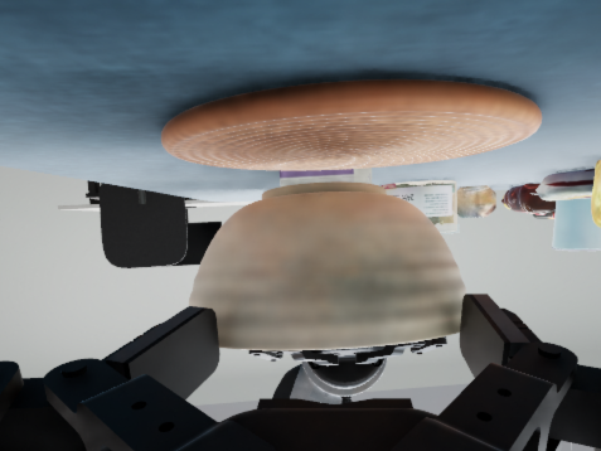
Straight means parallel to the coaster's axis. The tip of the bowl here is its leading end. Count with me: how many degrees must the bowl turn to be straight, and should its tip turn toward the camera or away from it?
7 degrees, toward the camera.
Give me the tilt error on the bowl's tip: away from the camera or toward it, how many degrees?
Away from the camera, 7°
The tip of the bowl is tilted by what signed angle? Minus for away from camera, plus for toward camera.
-7°
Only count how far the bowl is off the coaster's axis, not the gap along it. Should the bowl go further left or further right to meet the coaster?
right
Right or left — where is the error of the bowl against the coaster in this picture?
Left
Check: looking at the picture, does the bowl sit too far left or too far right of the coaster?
Too far left
